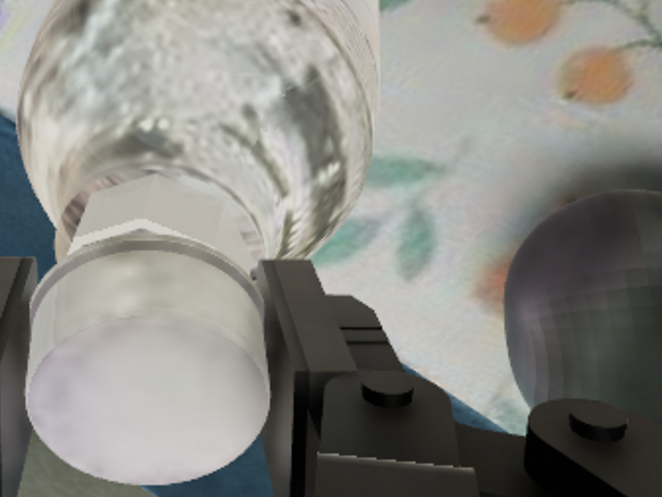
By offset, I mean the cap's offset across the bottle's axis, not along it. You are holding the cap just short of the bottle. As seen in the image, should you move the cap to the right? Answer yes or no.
No
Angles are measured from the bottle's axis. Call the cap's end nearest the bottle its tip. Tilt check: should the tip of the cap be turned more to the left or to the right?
right
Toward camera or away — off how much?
1.6 mm away from the camera.
